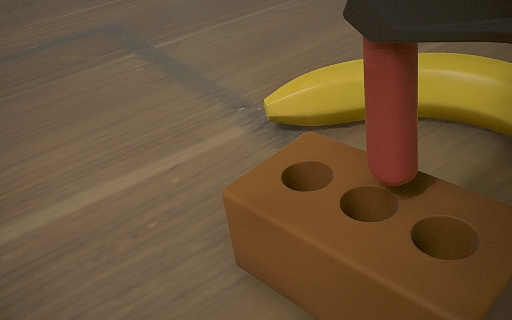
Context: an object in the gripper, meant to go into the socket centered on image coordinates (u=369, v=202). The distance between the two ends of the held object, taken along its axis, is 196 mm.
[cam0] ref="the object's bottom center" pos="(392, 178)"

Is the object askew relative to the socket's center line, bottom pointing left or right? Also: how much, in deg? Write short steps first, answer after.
Bottom at (392, 178)
30 mm back along its center line: (396, 103)
If it were straight, that would be at (395, 102)
The difference has a component of 0.7 px right
At about 3.31 px/mm, that's 0.7 / 3.31 = 0.2 mm
Its top leans asin(0.2 / 30) = 0° that way
Answer: 0 degrees

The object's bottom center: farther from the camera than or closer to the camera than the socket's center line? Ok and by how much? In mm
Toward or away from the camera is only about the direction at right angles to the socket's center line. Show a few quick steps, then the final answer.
Bottom at (392, 178), socket at (369, 202)
Gap along the axis ≈ 6.1 mm
Pushed straight in, it lands at (391, 192)
Its miss has a component of 11.7 px farther from the camera
Scale that way ≈ 1.8 px/mm
Offset = 11.7 / 1.8 = 6.5 mm
Answer: Farther, 6.5 mm
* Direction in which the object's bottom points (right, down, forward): [0.11, 0.81, 0.58]
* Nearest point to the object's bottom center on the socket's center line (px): (369, 189)
